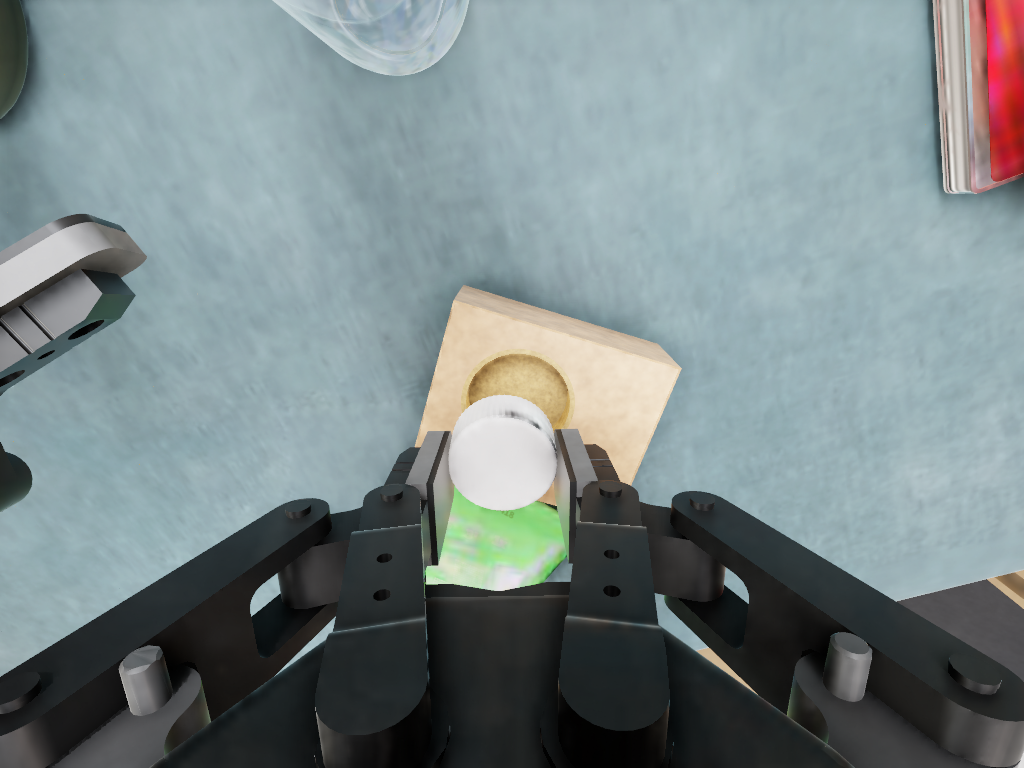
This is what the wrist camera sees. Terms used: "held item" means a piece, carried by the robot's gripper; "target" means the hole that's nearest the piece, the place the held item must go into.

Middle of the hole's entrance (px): [517, 403]
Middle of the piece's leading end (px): [503, 439]
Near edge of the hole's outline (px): [519, 353]
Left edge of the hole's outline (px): [465, 402]
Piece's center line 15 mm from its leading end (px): [503, 464]
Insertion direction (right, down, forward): [0.01, -0.33, 0.94]
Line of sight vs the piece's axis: 29°
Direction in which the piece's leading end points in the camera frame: [-0.01, -0.39, 0.92]

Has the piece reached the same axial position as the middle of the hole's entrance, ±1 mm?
No
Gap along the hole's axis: 26.7 mm
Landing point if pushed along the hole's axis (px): [505, 407]
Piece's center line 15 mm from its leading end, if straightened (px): [501, 462]

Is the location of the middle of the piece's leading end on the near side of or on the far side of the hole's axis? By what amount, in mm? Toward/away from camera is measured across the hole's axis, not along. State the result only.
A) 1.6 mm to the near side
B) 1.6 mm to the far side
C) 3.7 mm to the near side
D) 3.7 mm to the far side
B

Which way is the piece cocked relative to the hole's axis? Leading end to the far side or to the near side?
Near side

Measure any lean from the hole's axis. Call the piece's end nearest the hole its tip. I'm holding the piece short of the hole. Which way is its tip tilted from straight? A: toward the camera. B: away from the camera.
A
